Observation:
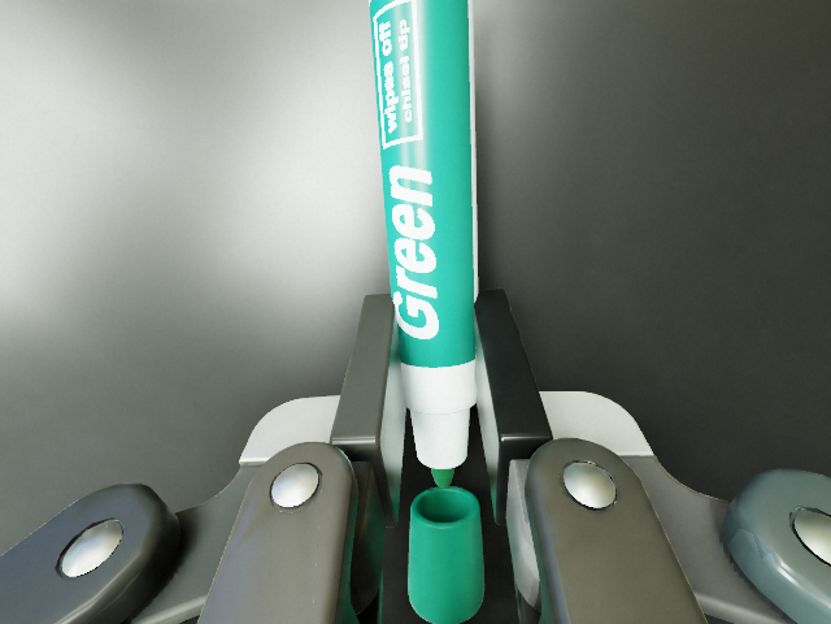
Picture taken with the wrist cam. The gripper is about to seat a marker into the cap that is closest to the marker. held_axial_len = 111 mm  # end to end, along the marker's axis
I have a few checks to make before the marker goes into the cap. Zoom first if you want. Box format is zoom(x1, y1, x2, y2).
zoom(190, 260, 550, 620)
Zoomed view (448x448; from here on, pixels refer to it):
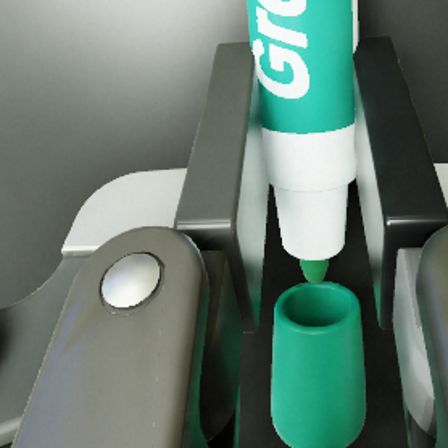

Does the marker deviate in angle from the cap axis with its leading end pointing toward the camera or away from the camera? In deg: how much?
Away, 5 deg

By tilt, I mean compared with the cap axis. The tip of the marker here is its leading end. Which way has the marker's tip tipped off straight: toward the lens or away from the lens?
Away from the lens, by 5°.

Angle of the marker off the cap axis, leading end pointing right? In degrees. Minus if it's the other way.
-1

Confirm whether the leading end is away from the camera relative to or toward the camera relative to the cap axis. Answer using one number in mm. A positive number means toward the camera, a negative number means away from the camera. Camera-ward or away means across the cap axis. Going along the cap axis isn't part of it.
+3.0

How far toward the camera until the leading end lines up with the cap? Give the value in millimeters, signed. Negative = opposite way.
-3.0
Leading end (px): [315, 278]
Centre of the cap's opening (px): [316, 304]
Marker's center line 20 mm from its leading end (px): [310, 175]
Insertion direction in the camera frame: [0.08, 0.99, 0.10]
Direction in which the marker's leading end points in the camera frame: [0.06, 0.98, 0.19]
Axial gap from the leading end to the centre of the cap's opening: 7.0 mm
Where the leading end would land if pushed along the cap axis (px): [317, 314]
